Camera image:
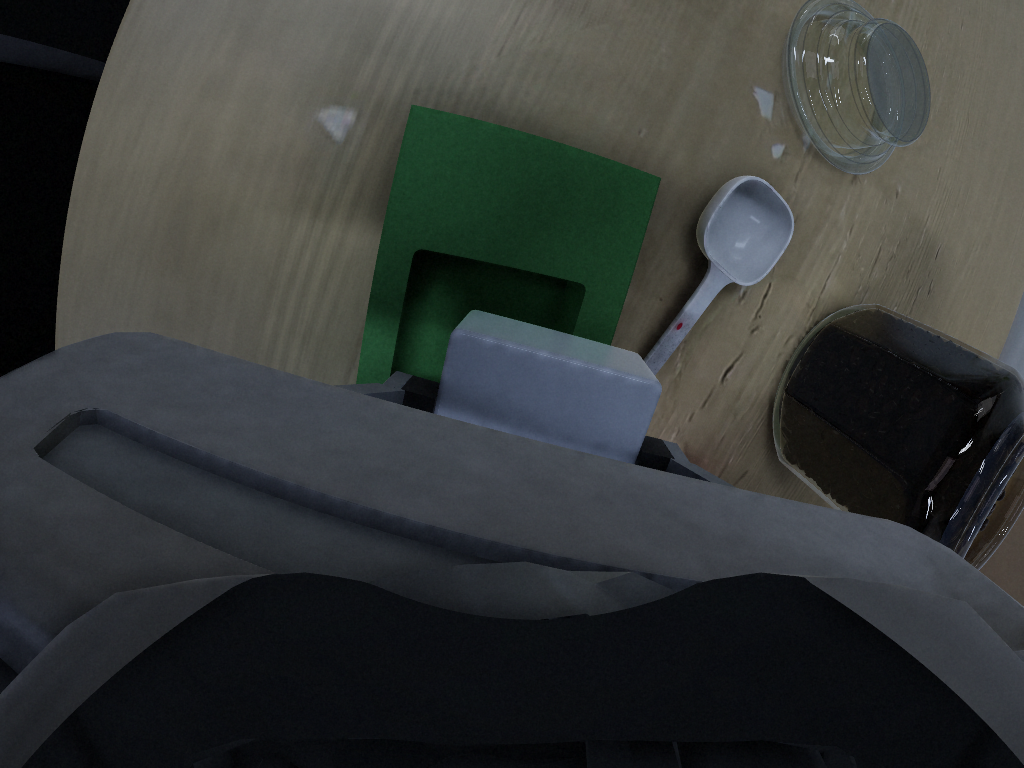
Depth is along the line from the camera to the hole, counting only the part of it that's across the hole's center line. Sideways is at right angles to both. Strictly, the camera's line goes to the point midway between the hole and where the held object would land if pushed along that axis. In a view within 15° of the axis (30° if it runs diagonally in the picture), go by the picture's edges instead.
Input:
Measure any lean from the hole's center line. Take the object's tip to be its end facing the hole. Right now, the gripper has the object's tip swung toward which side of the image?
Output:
Right
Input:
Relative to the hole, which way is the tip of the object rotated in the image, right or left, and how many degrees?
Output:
Right, 12 degrees
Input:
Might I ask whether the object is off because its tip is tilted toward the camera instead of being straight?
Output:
No
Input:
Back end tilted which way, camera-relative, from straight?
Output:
Toward the camera.
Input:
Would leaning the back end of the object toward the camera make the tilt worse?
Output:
Yes
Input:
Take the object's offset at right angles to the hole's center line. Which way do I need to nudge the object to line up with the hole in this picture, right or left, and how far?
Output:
Left, 4.5 mm
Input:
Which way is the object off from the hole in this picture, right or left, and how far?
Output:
Right, 4.5 mm
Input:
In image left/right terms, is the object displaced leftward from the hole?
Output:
No
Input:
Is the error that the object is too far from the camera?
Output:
Yes
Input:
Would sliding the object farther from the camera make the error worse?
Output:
Yes
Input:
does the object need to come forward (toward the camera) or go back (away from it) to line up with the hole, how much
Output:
forward, 21.5 mm
